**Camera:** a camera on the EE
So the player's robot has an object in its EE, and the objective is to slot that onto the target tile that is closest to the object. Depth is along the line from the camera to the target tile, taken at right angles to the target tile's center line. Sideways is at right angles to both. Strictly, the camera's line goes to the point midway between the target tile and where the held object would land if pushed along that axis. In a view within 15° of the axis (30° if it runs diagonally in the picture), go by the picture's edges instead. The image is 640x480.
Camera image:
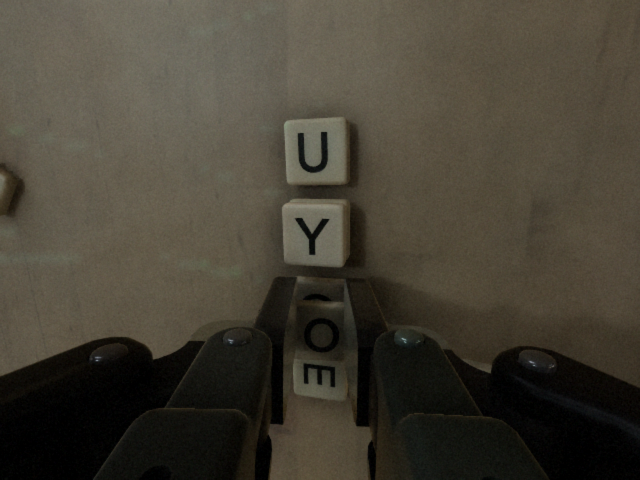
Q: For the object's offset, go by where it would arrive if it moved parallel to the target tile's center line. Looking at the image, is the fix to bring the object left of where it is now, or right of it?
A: The fix is to bring it left.

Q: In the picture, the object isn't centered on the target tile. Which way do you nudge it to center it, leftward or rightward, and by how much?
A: Leftward, 3.6 mm

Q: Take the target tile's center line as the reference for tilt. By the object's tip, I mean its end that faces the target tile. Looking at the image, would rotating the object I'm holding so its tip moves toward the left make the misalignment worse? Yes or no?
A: Yes

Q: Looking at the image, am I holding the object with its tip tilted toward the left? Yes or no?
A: Yes

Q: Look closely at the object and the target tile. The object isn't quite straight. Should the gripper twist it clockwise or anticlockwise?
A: anticlockwise

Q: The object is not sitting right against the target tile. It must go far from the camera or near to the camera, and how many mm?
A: Near to the camera, by 3.8 mm.
